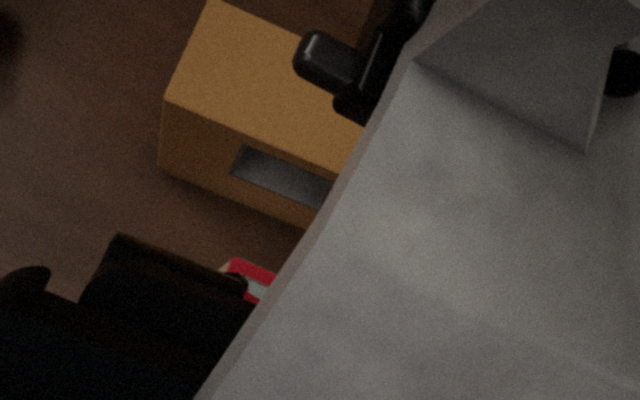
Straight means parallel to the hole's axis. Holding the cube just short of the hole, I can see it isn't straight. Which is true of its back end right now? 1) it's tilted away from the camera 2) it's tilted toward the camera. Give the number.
2

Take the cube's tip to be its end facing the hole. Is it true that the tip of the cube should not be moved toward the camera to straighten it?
No

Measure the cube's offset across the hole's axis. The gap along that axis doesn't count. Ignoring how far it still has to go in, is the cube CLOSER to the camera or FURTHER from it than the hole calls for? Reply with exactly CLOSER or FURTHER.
CLOSER

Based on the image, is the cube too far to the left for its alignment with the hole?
No
